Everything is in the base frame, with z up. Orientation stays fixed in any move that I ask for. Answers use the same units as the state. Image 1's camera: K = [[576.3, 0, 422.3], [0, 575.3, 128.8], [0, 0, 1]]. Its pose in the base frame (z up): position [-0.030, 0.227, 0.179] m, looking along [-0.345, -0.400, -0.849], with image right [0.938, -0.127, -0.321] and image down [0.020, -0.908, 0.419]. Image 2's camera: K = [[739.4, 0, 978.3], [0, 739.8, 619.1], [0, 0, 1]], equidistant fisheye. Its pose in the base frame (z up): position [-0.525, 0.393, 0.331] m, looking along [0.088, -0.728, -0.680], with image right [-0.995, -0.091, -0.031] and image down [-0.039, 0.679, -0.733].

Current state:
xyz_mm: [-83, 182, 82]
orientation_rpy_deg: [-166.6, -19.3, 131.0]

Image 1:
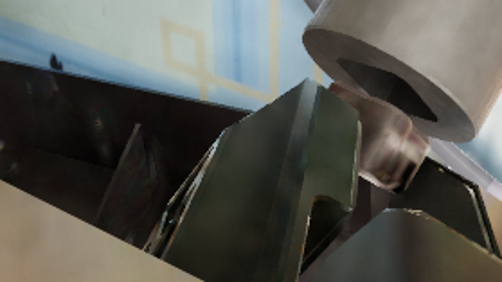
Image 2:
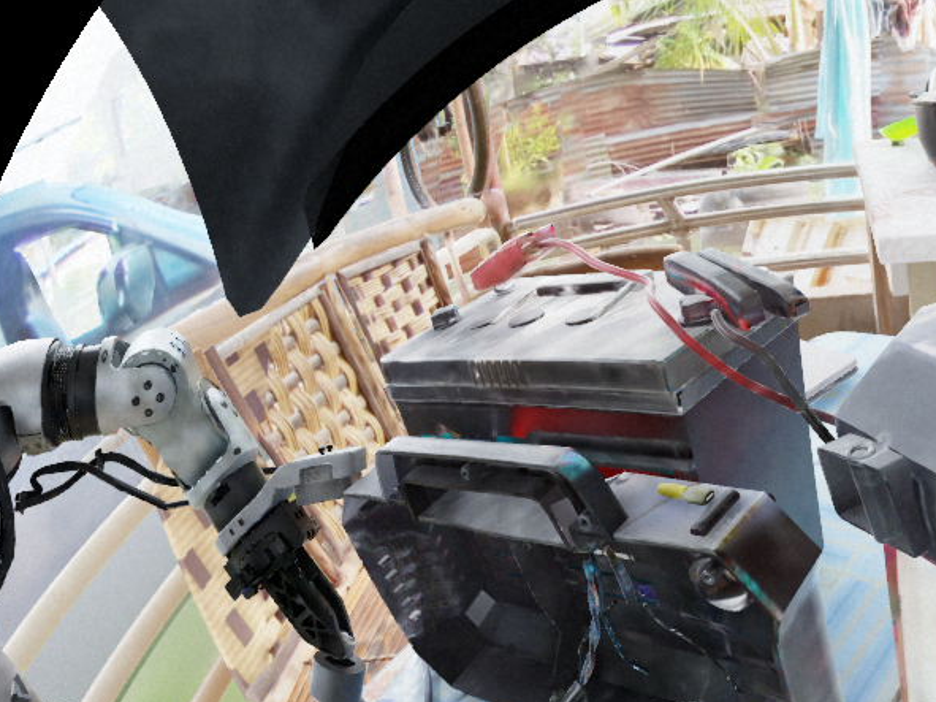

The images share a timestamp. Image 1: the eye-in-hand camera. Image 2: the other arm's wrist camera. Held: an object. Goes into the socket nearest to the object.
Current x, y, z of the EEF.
[-83, 182, 82]
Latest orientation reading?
[-166.6, -19.3, 131.0]
